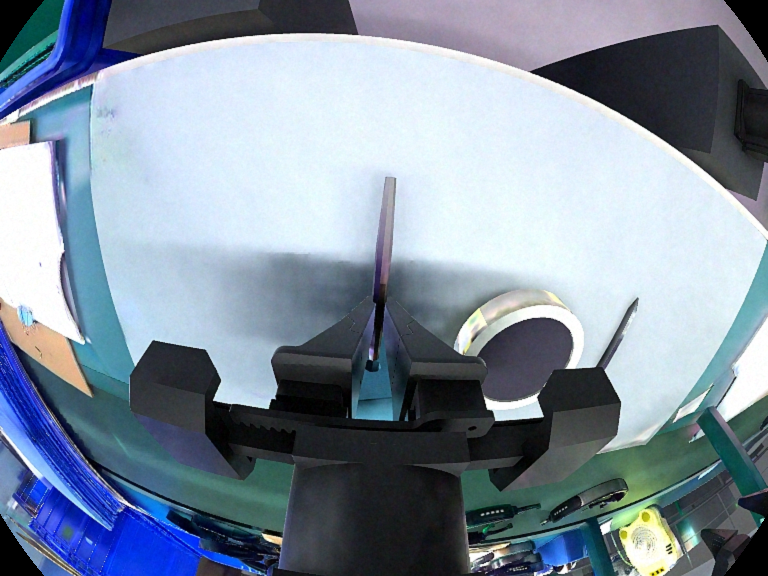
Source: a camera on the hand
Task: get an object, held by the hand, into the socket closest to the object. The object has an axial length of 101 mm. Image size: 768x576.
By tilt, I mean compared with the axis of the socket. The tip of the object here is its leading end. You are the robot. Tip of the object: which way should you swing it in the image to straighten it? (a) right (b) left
b

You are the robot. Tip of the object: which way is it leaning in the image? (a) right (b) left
a
